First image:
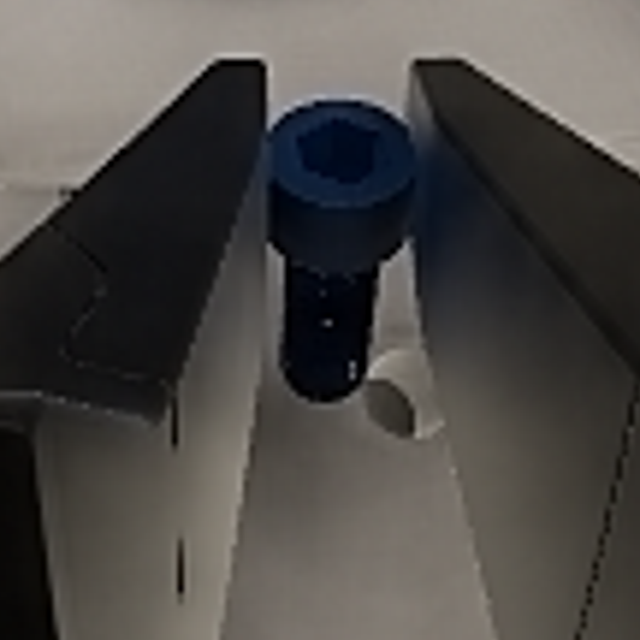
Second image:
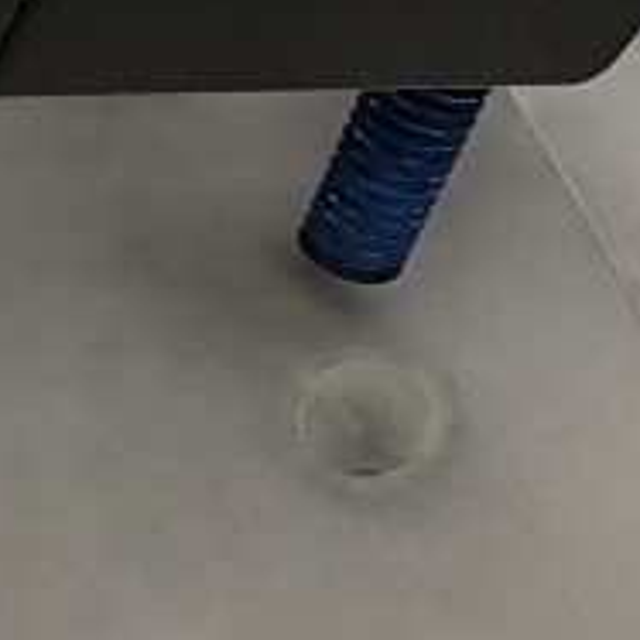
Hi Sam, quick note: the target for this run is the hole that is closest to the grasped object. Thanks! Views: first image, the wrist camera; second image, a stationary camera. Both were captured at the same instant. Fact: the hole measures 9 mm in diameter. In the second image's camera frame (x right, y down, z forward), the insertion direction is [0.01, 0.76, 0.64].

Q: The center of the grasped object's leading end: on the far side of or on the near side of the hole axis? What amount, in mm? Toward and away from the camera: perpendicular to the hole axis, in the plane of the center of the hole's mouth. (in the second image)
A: far side, 10 mm
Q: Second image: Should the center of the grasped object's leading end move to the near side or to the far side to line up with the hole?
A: near side
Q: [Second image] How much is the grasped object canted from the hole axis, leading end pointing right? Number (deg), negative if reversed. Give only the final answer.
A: -22
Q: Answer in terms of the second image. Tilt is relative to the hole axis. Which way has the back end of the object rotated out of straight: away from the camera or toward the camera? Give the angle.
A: Away from the camera, 13°
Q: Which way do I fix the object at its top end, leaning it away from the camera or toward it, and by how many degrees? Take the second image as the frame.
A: Toward the camera, 13°
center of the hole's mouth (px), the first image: [410, 392]
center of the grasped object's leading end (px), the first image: [323, 367]
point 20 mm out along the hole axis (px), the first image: [477, 340]
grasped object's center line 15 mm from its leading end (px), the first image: [332, 259]
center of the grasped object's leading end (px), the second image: [350, 250]
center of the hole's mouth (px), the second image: [363, 415]
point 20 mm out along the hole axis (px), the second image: [362, 208]
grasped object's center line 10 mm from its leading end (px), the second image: [403, 135]
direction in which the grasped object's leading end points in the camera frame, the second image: [-0.36, 0.83, 0.42]
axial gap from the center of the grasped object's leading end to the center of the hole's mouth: 6 mm
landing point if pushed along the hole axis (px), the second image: [350, 303]
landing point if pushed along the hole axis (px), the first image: [309, 381]
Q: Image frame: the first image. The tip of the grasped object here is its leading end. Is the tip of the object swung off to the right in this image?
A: Yes.
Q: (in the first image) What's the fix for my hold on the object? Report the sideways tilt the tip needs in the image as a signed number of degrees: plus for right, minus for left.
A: -8°
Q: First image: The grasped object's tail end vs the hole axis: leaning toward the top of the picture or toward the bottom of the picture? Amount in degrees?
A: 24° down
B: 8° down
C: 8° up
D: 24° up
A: D
